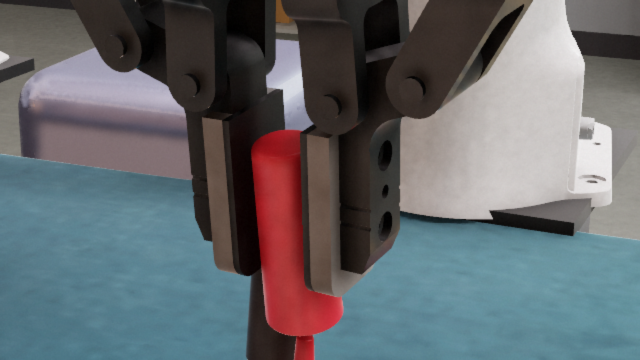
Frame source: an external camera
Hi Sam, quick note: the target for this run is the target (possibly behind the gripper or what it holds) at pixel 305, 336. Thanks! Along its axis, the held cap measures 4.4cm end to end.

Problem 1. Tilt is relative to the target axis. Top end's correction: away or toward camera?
away
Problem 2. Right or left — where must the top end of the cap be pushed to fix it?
It must be pushed to the right.
